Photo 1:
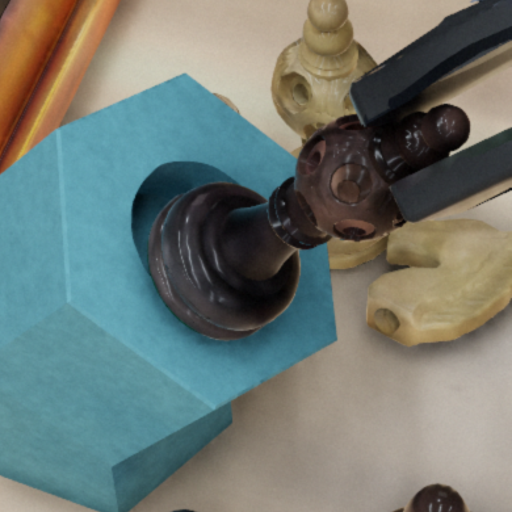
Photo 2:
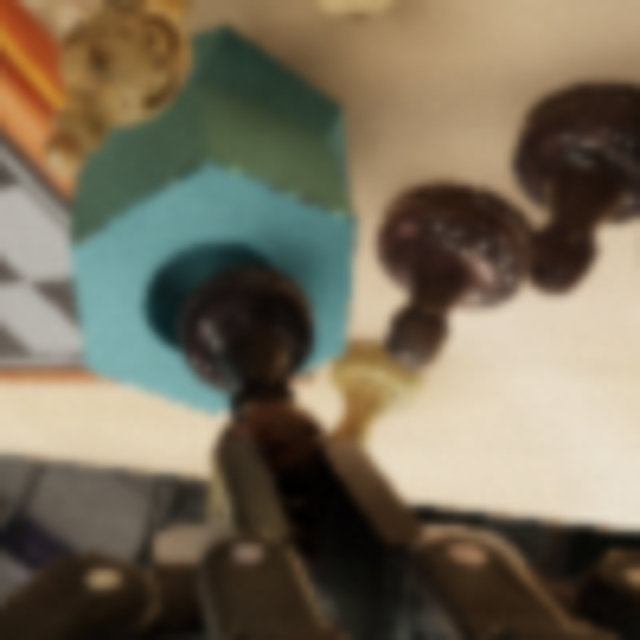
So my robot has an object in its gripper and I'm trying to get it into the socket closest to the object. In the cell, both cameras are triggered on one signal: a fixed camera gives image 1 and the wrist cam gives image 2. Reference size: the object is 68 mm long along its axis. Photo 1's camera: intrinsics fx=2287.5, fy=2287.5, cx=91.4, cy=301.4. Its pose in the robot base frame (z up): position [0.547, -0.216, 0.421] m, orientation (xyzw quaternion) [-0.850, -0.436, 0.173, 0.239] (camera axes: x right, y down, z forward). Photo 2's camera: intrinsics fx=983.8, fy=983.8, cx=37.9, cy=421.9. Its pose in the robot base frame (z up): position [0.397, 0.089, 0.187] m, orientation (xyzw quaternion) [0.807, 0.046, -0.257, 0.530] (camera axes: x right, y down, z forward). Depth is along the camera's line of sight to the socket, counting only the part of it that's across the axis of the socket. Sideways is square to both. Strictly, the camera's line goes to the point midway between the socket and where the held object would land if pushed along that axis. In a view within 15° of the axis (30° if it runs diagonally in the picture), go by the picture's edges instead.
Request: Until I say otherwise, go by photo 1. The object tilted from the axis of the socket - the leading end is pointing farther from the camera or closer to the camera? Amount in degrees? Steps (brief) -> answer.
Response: If it were straight, the object would be seen about 39° from end-on
It's seen about 41° from end-on
Its rear end leans 41 - 39 = 2° farther from the camera, so its leading end points closer to the camera
=> 2° closer
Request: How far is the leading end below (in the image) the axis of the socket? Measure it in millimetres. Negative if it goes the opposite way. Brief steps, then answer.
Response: Leading end at (210, 267), socket at (201, 235)
Gap along the axis ≈ 2.4 mm
Pushed straight in, it lands at (203, 271)
Its miss has a component of 31.9 px down in the image
Scale that way ≈ 5.58 px/mm
Offset = 31.9 / 5.58 = 5.7 mm
=> 5.7
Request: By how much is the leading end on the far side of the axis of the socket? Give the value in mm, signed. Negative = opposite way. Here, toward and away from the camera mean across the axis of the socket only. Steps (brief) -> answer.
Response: Photo 1: leading end at (210, 267), socket at (201, 235)
Photo 2: leading end at (243, 321), socket at (213, 302)
Let g be the gap along the axis, d the offset away from photo 1's camera, and s the offset downward in photo 1
s ≈ 5.7 mm
In photo 1 it looks -1.7 mm out along the axis: 0.64 g + 0.77 d - 0.01 s = -1.7
In photo 2 it looks 4.8 mm out along the axis: 0.58 g - 0.81 d = 4.8
Solving: g = 2.5 mm, d = -4.2 mm
=> -4.2
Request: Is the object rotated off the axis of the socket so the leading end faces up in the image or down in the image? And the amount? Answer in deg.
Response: 1° up
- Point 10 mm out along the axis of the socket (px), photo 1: (231, 215)
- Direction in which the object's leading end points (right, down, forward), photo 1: [-0.52, 0.33, 0.79]
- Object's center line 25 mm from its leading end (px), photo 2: (259, 396)
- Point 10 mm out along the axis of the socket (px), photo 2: (217, 331)
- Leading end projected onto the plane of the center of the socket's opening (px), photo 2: (242, 314)
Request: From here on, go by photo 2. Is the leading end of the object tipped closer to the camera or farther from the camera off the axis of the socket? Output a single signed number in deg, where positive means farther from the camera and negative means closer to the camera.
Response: 1
